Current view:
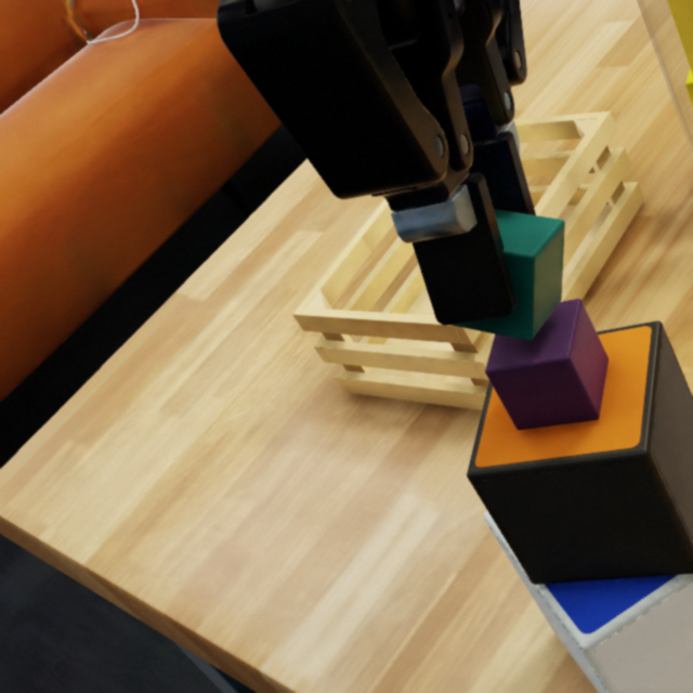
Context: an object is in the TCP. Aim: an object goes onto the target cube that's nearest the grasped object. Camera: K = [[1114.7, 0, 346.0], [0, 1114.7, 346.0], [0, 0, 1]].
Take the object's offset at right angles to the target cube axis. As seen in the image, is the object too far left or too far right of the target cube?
Too far left
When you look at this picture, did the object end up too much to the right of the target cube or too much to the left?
left
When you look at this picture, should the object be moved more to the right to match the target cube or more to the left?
right
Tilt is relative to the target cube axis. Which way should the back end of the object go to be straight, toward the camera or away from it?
Toward the camera, by 4°.
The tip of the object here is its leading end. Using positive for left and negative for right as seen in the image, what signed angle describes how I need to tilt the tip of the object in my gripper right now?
-24°
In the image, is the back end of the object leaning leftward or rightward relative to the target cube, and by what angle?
Rightward, 24°
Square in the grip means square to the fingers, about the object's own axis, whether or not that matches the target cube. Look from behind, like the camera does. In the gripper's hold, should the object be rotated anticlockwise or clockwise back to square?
It should be rotated anticlockwise by 7 degrees.
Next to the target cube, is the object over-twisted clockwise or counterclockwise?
clockwise
